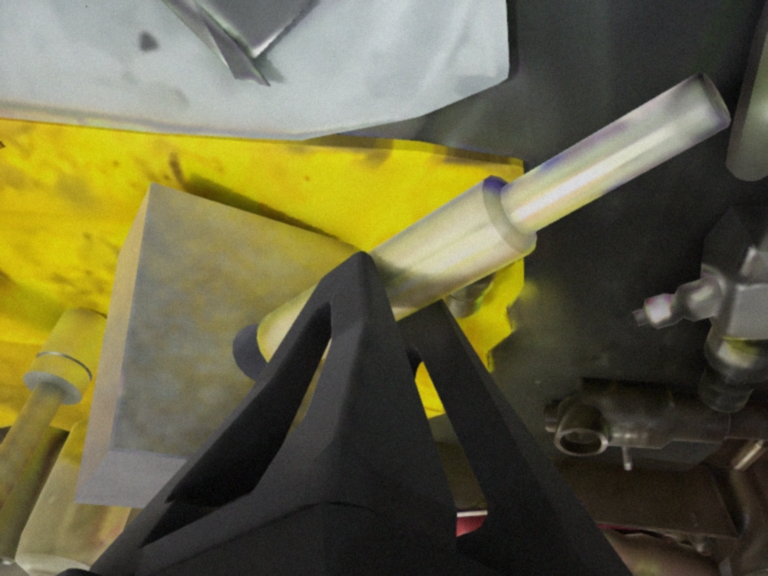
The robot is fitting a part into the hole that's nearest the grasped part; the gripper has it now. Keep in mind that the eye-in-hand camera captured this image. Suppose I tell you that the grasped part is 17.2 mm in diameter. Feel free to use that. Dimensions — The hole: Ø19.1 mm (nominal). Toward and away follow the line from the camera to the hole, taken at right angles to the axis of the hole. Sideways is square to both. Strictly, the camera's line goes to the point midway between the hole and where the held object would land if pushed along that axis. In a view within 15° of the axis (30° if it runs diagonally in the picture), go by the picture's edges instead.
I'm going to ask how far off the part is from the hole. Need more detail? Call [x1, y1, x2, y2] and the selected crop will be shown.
[190, 160, 470, 440]
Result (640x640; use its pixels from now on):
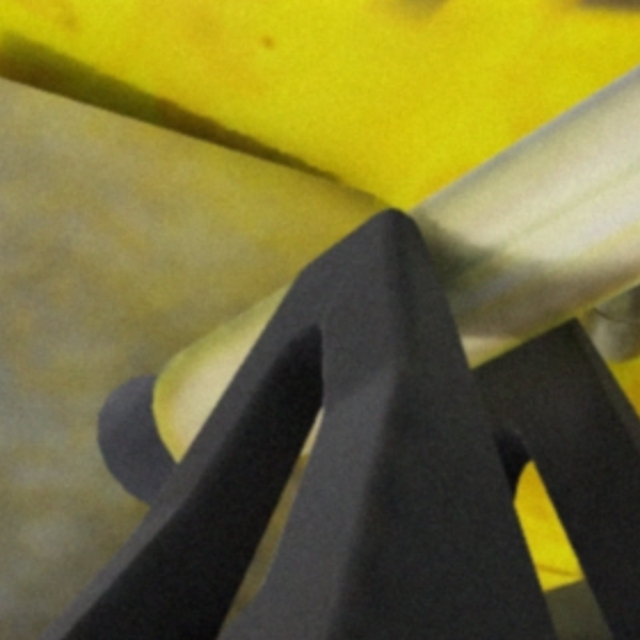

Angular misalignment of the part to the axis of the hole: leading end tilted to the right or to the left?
Left

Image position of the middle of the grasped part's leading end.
[211, 418]

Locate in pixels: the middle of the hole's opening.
[172, 442]

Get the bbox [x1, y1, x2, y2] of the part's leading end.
[149, 350, 269, 488]

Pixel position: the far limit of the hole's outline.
[213, 396]

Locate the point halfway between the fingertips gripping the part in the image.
[437, 285]

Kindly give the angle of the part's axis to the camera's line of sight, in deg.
42

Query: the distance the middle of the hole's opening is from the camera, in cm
18.7 cm

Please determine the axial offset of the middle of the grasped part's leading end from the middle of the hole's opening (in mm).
9.1

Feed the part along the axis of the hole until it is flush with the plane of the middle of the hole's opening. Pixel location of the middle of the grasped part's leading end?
[180, 453]

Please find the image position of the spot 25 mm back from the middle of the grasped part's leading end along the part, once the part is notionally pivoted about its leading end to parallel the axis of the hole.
[309, 308]

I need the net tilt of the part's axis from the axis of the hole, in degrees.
13
